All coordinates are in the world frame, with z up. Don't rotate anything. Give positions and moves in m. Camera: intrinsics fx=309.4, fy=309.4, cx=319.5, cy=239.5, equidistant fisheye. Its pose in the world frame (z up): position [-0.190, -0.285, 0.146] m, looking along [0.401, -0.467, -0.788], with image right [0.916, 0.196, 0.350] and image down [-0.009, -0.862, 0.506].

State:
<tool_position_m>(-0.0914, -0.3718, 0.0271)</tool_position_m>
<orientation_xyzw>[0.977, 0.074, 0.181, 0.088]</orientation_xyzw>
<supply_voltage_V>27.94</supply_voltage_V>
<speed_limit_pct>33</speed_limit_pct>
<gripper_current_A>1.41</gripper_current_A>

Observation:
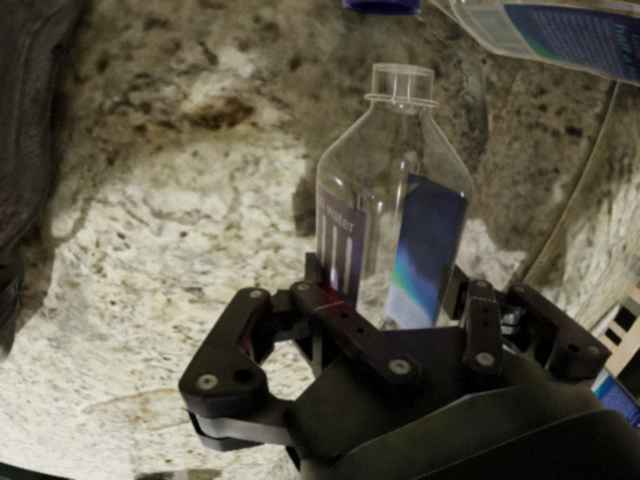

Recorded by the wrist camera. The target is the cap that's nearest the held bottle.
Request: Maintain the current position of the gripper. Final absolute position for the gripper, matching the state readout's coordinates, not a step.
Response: (-0.0914, -0.3718, 0.0271)
